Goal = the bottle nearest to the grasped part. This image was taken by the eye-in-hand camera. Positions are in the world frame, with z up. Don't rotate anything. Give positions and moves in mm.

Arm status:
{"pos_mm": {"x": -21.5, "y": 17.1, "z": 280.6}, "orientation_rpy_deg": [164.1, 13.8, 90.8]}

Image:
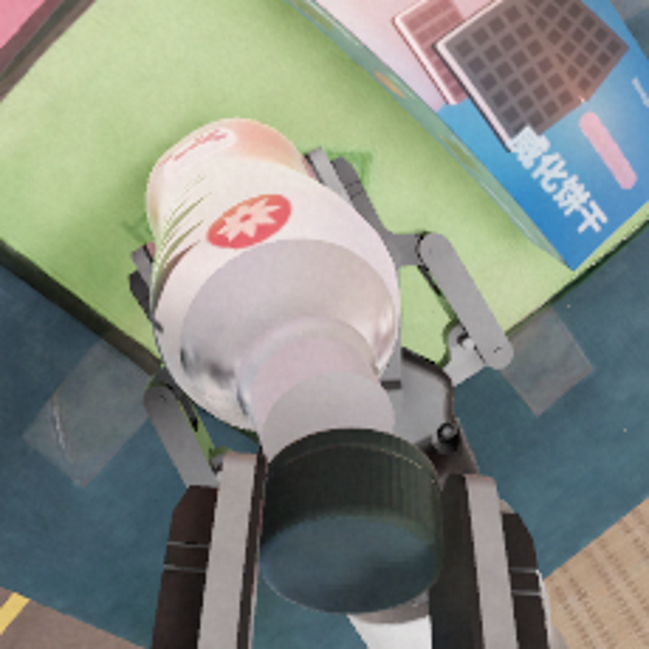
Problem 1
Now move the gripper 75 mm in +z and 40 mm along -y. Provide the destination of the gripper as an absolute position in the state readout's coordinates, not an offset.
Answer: {"x": -21.5, "y": -22.9, "z": 355.6}
